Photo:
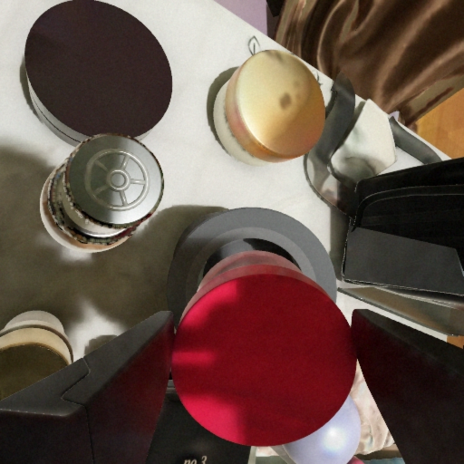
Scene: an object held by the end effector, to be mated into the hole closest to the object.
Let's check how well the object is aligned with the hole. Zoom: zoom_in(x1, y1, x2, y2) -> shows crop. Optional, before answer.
zoom_in(130, 180, 330, 380)
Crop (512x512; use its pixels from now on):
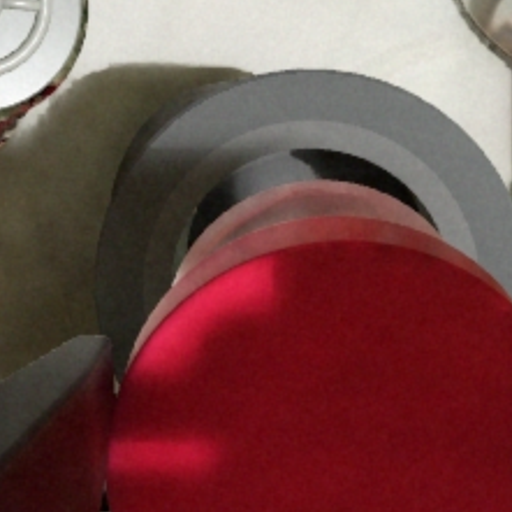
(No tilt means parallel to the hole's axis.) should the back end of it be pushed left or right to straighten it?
left
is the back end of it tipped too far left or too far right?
right
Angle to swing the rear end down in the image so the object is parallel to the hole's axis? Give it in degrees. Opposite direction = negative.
-6
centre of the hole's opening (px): (310, 288)
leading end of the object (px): (318, 327)
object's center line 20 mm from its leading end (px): (327, 382)
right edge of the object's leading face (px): (470, 326)
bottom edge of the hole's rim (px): (309, 425)
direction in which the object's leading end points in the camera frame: [0.00, -0.17, 0.99]
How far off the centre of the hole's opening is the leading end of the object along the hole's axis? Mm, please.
Unclear from nearly end-on: about 18 to 36 mm. A look from the side would settle it.
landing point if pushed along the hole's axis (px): (314, 289)
